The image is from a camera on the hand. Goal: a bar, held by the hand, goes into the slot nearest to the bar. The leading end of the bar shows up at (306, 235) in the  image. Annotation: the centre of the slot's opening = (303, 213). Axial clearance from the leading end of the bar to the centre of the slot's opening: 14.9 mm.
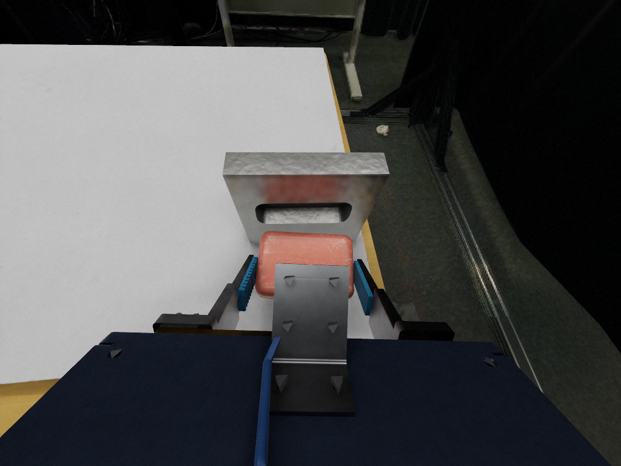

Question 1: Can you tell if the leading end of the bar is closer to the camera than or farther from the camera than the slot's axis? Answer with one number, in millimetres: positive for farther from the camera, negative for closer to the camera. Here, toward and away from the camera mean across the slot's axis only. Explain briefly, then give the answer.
Leading end at (306, 235), slot at (303, 213)
Gap along the axis ≈ 14.9 mm
Pushed straight in, it lands at (305, 221)
Its miss has a component of 7.2 px farther from the camera
Scale that way ≈ 0.58 px/mm
Offset = 7.2 / 0.58 = 12.4 mm
Answer: 12.4
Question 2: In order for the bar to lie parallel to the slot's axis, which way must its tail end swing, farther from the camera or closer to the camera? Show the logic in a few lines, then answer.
If it were straight, the bar would be seen about 63° from end-on
It's seen about 68° from end-on
Its tail end leans 68 - 63 = 5° farther from the camera, so its leading end points closer to the camera
Answer: Closer
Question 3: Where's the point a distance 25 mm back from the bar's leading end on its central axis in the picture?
(305, 263)
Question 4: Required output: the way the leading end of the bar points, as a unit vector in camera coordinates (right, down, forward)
[0.03, -0.92, 0.38]
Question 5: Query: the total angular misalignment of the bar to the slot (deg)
7 degrees
